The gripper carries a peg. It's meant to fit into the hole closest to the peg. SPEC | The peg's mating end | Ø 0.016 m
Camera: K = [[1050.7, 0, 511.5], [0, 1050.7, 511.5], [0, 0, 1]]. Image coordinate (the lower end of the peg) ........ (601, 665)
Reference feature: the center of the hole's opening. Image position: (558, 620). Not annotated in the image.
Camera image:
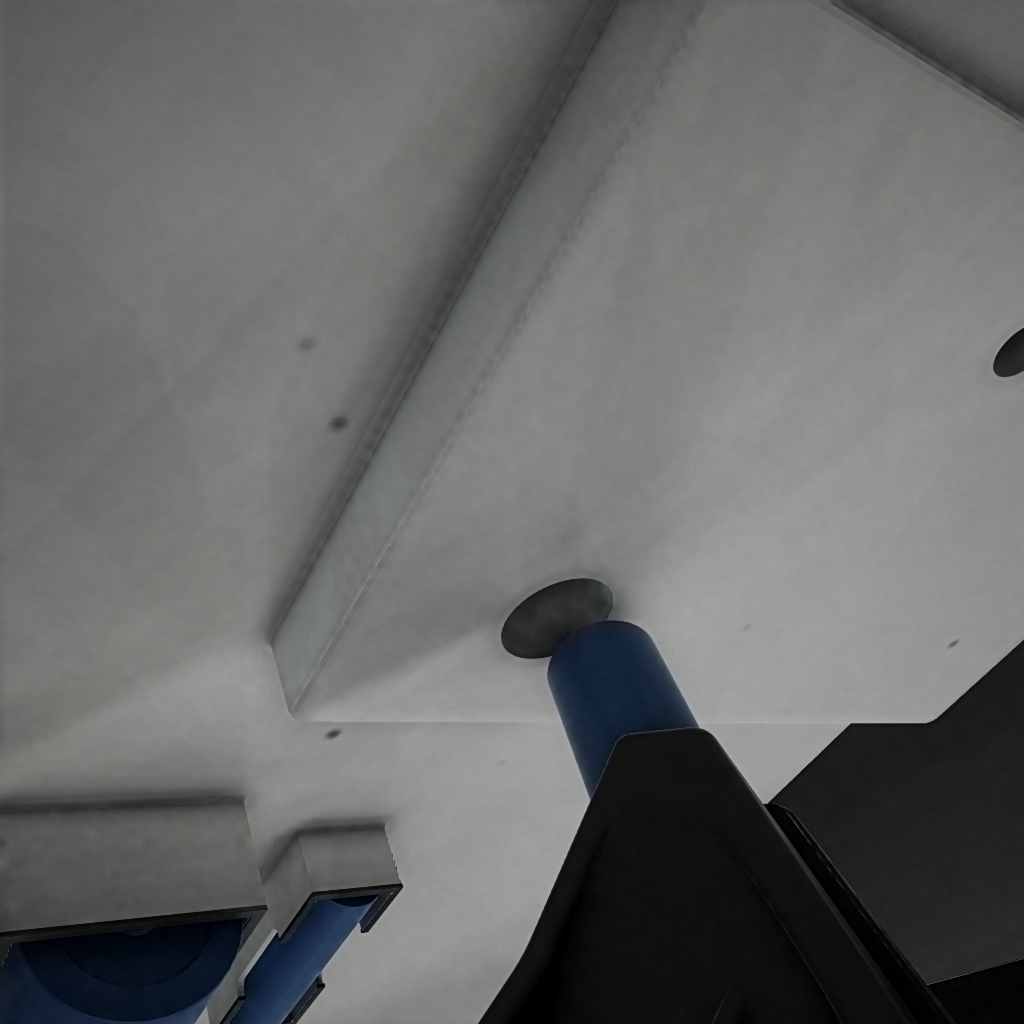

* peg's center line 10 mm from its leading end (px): (622, 711)
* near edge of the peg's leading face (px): (582, 624)
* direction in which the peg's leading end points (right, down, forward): [-0.19, -0.48, 0.86]
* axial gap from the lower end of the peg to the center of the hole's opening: 7 mm
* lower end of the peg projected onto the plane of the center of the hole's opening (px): (582, 627)
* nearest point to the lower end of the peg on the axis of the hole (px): (577, 659)

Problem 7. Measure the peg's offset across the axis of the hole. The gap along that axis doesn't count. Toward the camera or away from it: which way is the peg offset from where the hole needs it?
Away

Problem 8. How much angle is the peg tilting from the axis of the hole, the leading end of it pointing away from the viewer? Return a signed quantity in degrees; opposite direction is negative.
19.6

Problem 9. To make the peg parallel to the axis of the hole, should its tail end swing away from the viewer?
yes

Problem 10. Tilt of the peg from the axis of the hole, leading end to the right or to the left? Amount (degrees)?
right, 2.6°

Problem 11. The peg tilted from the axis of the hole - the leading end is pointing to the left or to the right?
right
